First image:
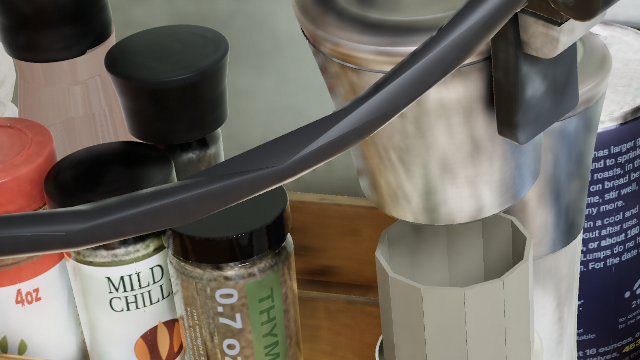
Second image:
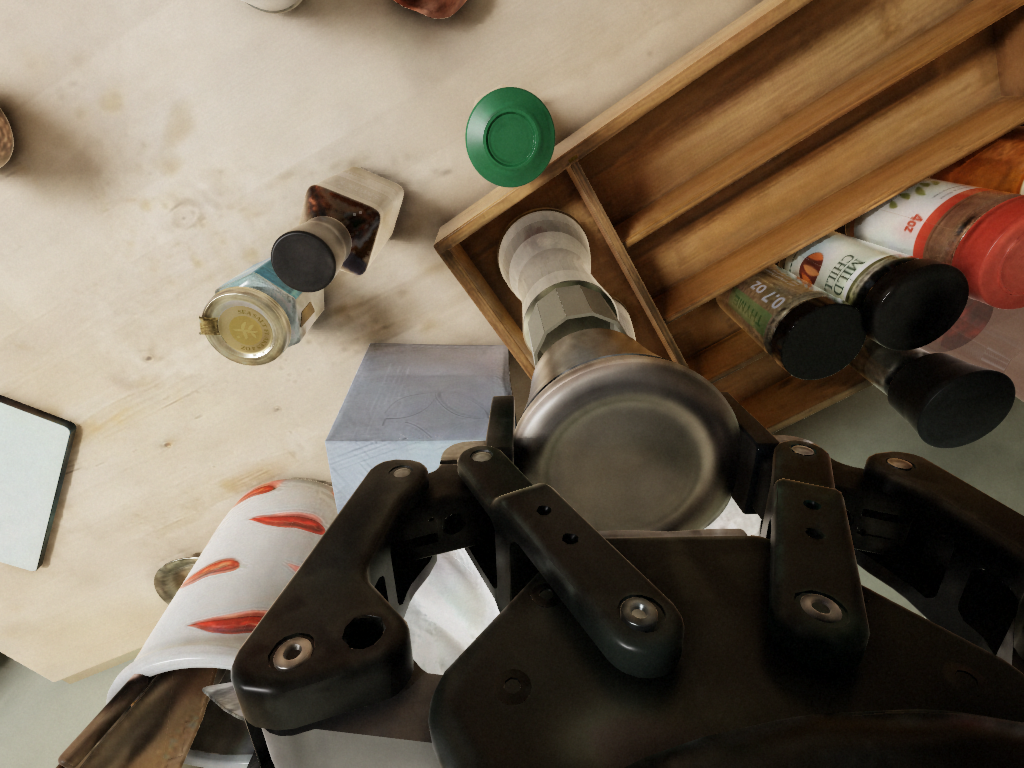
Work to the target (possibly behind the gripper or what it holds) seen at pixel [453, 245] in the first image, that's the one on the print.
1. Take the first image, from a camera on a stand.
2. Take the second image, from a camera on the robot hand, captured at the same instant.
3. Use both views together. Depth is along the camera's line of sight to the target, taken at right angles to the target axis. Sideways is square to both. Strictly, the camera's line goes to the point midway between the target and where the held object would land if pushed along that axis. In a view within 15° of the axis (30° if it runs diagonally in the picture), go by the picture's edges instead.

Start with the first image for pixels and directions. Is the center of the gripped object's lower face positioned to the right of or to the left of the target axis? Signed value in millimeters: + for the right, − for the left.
0.2
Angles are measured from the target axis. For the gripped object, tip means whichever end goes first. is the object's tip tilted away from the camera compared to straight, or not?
yes
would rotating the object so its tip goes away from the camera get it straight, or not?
no
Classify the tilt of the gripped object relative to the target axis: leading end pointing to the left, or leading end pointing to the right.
Right
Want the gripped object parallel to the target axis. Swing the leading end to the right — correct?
No
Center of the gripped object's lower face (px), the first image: (450, 167)
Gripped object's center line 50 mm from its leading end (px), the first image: (427, 7)
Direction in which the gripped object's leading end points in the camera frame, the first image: [0.16, 0.78, 0.61]
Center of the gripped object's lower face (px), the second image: (593, 387)
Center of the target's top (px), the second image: (583, 359)
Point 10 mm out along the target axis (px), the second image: (587, 369)
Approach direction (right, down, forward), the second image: [-0.05, -0.49, 0.87]
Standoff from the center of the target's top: 25.0 mm
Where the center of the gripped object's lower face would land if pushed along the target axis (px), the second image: (582, 359)
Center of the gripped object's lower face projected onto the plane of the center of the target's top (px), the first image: (454, 246)
